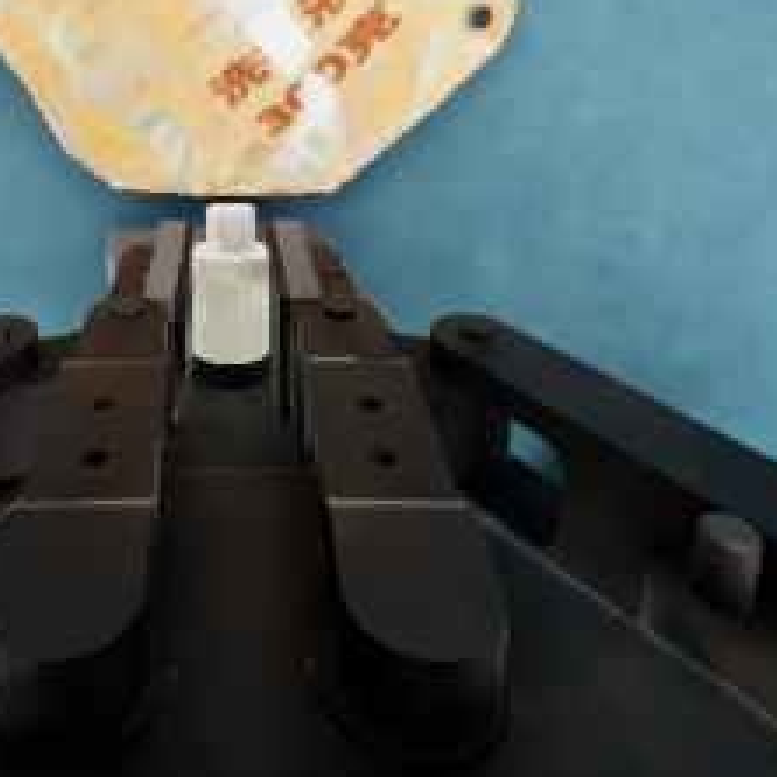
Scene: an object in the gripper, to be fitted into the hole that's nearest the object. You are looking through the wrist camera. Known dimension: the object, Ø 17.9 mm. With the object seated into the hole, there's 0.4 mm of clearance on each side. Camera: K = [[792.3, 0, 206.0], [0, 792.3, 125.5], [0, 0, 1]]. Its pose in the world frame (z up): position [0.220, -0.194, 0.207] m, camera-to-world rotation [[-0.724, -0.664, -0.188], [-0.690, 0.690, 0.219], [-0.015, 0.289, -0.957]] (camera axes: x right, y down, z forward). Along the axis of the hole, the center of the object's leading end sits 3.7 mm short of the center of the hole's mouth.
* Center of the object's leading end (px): [230, 351]
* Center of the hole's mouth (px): [227, 361]
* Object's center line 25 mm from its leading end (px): [231, 222]
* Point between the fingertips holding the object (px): [231, 279]
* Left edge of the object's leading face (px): [191, 350]
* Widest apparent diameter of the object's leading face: 77 px
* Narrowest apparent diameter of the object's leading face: 27 px
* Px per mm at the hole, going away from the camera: 2.9
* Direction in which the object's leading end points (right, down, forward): [-0.01, 1.00, 0.06]
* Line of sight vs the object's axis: 71°
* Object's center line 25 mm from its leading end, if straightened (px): [233, 231]
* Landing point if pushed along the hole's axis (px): [229, 368]

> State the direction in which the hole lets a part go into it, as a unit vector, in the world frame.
[-0.68, 0.73, 0.00]

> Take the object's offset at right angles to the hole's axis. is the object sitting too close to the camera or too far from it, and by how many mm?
too close to the camera, 2.0 mm

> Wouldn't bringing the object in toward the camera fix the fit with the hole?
No

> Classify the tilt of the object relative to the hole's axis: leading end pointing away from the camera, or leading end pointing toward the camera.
Toward

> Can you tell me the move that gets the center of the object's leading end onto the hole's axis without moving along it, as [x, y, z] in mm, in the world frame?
[0.3, 0.3, -2.0]

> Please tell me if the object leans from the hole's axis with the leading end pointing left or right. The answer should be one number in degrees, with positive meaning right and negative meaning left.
+1
